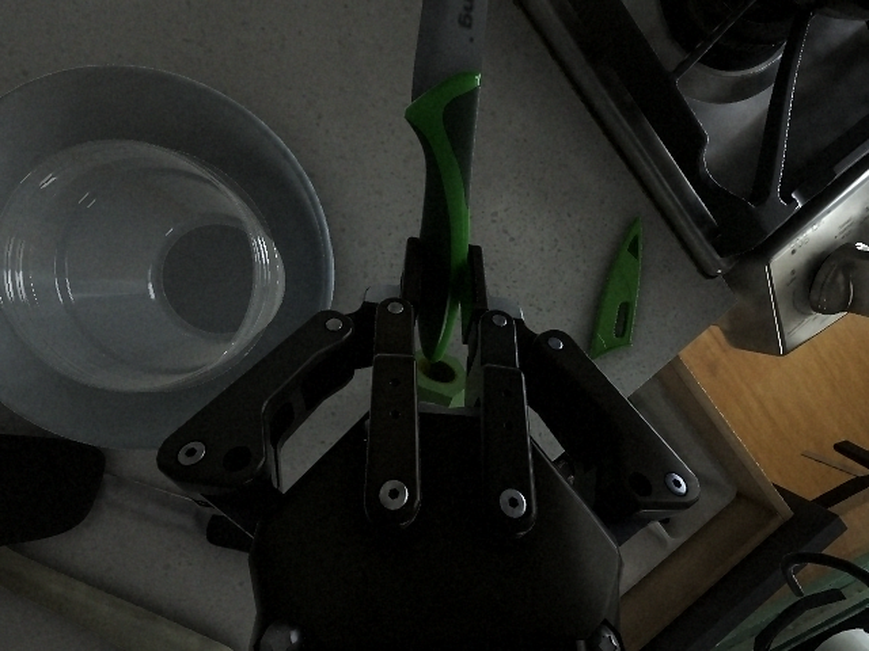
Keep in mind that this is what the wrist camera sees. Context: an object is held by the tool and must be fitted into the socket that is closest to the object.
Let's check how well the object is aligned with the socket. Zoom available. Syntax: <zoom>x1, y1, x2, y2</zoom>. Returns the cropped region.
<zoom>360, 220, 560, 420</zoom>
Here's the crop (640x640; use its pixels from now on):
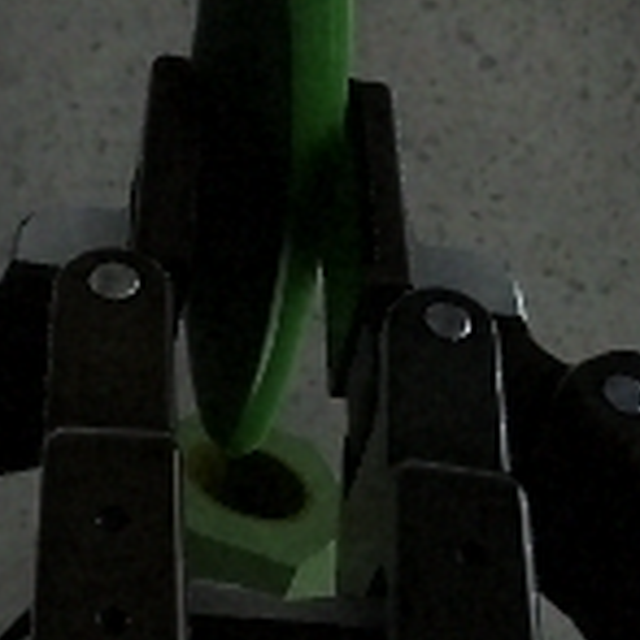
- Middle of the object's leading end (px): [235, 449]
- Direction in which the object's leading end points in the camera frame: [-0.06, 0.80, 0.59]
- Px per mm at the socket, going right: 6.3
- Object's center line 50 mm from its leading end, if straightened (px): [351, 169]
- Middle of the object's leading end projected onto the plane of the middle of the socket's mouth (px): [224, 475]

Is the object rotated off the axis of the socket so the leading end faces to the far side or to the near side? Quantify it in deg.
Far side, 8.5°

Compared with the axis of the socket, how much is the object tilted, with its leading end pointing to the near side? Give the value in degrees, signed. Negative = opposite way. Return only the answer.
-8.5

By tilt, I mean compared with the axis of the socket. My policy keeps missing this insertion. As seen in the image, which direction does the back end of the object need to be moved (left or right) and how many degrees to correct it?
Right, 13.4 degrees

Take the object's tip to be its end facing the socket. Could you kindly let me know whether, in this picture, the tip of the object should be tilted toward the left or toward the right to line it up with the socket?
The tip should be tilted toward the left.

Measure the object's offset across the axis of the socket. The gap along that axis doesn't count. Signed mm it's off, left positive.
4.0 mm
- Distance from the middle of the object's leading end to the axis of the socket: 4.2 mm
